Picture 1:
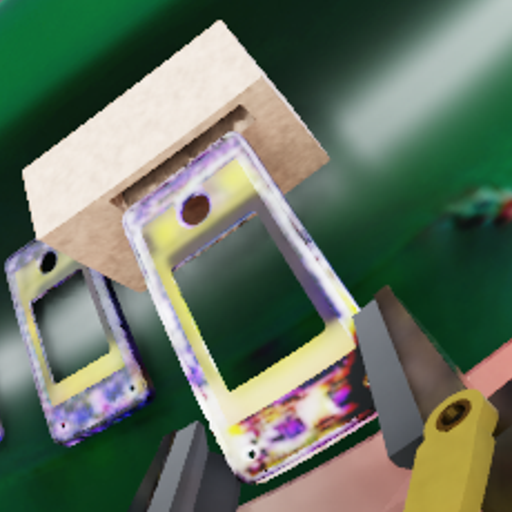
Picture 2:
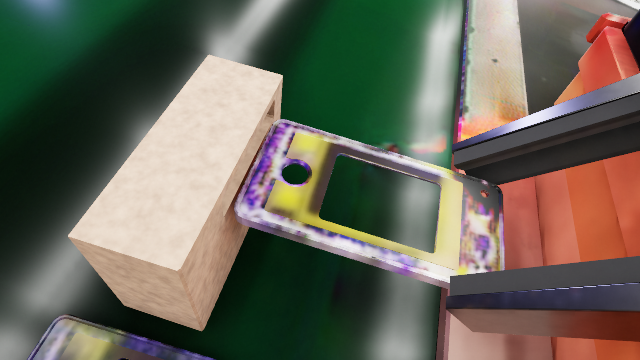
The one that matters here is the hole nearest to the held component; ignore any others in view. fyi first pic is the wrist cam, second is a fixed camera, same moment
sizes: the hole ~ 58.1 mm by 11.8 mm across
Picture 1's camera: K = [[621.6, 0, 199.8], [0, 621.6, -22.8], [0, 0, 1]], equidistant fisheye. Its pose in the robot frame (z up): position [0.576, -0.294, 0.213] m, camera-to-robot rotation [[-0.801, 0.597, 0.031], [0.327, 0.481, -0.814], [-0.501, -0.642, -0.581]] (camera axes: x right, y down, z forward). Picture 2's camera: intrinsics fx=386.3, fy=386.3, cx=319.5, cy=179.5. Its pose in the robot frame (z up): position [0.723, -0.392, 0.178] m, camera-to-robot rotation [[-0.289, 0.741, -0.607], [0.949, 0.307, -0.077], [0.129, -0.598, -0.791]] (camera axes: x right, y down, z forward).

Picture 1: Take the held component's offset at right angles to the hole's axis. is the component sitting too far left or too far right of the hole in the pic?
too far left
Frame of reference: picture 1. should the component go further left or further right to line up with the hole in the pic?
further right
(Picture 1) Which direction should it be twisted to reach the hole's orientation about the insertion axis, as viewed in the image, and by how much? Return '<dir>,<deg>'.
clockwise,2
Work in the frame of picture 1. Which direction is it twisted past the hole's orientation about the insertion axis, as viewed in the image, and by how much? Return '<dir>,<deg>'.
counterclockwise,2
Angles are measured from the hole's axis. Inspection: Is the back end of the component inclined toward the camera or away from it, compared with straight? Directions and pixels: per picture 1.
The back end is inclined 2° away from the camera.
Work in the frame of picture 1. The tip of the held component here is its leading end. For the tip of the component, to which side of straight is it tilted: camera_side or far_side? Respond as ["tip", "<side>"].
["tip", "camera_side"]
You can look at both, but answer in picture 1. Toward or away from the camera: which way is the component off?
Away from the camera
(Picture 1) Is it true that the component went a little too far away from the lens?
Yes
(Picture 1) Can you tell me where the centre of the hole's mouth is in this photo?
(182, 161)
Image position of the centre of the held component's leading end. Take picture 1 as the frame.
(179, 175)
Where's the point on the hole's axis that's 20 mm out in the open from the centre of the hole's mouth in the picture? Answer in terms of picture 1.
(202, 203)
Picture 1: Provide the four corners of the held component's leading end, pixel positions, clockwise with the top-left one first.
(120, 212), (231, 128), (240, 136), (131, 219)
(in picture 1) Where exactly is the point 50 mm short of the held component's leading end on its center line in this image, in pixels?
(239, 290)
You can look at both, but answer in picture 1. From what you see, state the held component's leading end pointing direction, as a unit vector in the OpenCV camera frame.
[-0.37, -0.48, 0.80]
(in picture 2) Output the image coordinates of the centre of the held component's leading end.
(254, 164)
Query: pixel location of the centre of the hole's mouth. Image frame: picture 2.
(251, 153)
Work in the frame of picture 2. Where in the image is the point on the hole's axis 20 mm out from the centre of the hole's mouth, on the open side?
(297, 166)
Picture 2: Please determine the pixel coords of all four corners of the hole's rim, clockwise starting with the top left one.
(274, 98), (274, 117), (223, 217), (221, 200)
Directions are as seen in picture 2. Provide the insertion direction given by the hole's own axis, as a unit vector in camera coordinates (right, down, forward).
[-0.96, -0.28, 0.06]
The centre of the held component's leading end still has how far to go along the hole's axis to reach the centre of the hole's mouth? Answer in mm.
3 mm
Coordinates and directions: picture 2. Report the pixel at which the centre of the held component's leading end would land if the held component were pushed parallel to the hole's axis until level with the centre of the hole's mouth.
(248, 162)
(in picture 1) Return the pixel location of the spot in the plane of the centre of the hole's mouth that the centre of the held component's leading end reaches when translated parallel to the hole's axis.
(177, 170)
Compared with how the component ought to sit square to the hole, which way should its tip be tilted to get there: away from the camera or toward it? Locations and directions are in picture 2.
Away from the camera
